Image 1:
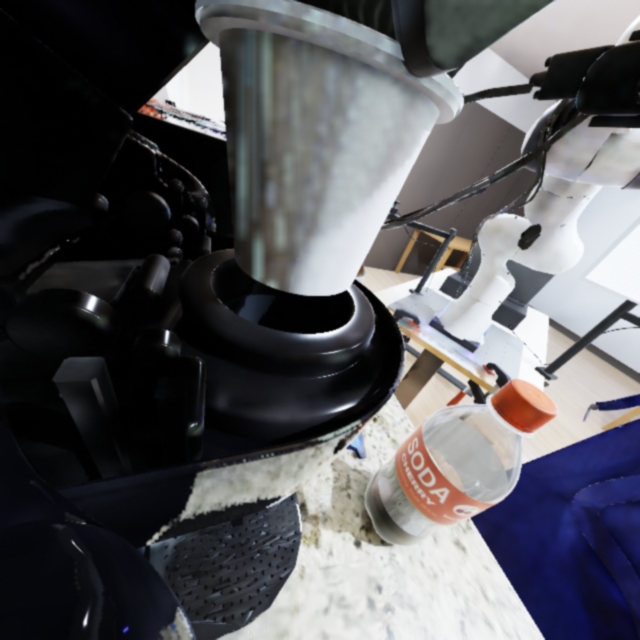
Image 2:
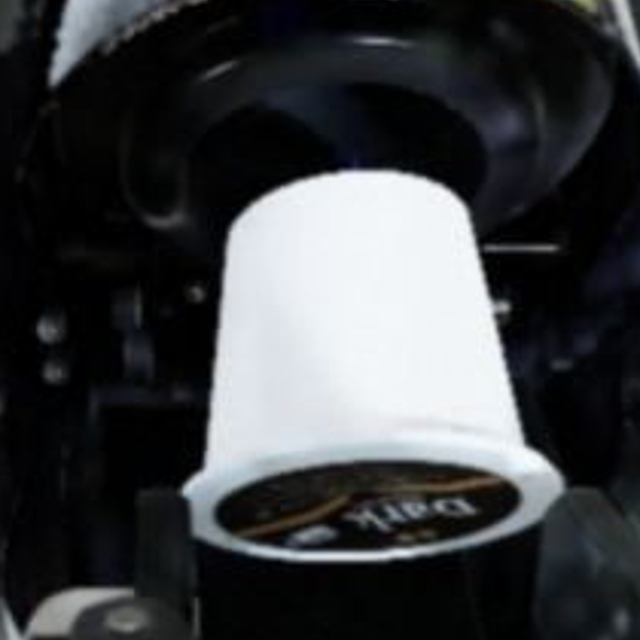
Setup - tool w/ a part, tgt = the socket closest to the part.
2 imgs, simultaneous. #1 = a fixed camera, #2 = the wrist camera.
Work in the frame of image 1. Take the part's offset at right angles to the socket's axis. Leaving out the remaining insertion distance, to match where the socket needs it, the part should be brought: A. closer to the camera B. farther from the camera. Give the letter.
B

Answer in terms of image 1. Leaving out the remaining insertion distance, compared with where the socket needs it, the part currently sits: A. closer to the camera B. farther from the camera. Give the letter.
A

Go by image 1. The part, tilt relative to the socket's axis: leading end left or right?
Right

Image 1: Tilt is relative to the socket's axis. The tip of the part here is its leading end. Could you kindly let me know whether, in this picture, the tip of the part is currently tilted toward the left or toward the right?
The tip is tilted toward the right.

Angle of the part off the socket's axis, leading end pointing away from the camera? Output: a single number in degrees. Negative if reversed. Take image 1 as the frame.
1

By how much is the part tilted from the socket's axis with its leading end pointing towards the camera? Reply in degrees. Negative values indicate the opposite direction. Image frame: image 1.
-1
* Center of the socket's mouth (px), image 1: (288, 287)
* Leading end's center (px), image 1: (296, 263)
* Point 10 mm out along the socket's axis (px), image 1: (294, 259)
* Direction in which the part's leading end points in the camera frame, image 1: [-0.25, 0.78, 0.58]
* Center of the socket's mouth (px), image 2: (328, 185)
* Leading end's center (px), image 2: (346, 239)
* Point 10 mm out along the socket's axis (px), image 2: (331, 240)
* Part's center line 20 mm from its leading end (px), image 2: (355, 359)
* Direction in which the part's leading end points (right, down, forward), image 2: [0.00, -0.94, 0.35]
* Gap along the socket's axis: 9.8 mm
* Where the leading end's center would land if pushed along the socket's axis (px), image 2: (343, 185)
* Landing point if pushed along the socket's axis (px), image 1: (289, 290)
